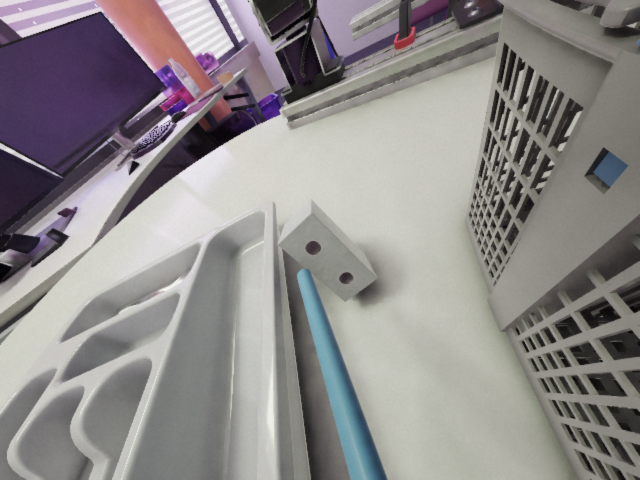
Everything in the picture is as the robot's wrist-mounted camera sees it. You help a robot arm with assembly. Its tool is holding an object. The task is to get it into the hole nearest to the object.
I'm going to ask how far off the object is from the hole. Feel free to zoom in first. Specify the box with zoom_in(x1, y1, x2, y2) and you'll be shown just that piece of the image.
zoom_in(230, 220, 330, 320)
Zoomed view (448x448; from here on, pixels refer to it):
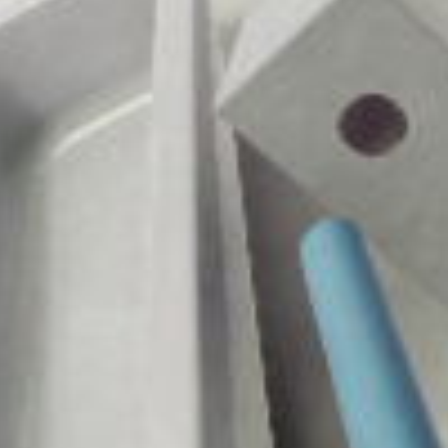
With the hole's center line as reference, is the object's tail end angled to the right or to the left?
Right
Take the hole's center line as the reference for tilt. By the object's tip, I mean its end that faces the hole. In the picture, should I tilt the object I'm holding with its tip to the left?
No
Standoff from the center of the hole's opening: 15.0 mm
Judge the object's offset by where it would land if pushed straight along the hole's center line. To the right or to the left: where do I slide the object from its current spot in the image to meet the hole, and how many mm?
To the right, 5.0 mm
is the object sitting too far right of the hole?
no
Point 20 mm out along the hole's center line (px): [374, 205]
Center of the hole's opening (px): [373, 126]
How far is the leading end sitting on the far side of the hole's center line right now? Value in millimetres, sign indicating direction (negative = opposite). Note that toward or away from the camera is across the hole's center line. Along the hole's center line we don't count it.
8.2
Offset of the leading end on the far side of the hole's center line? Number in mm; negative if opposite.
8.2
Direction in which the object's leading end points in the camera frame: [-0.25, -0.39, 0.89]
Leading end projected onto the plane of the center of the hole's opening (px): [334, 179]
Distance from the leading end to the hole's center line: 9.6 mm
